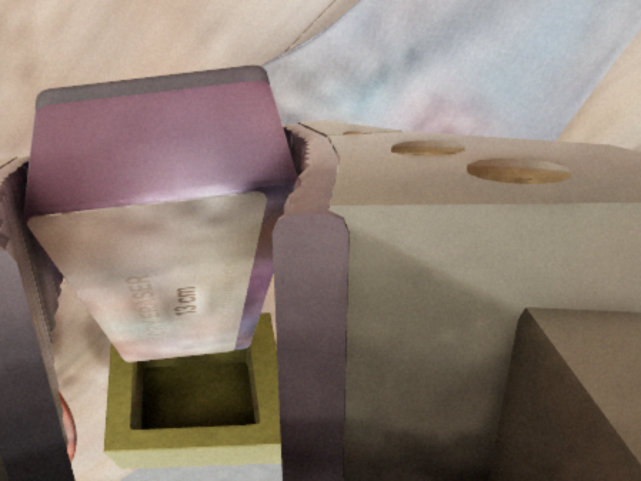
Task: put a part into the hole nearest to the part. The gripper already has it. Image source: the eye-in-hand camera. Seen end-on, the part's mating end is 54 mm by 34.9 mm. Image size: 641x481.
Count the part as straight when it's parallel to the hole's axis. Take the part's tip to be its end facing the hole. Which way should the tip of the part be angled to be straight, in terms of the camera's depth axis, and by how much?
Toward the camera, 8.3°
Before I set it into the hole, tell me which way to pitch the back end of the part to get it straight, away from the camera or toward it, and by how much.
Away from the camera by 8.3°
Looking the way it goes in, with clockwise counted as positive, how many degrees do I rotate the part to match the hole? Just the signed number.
+3.3
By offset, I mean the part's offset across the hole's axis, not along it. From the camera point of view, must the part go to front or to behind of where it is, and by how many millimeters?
To front, 20.2 mm
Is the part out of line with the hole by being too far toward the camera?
No
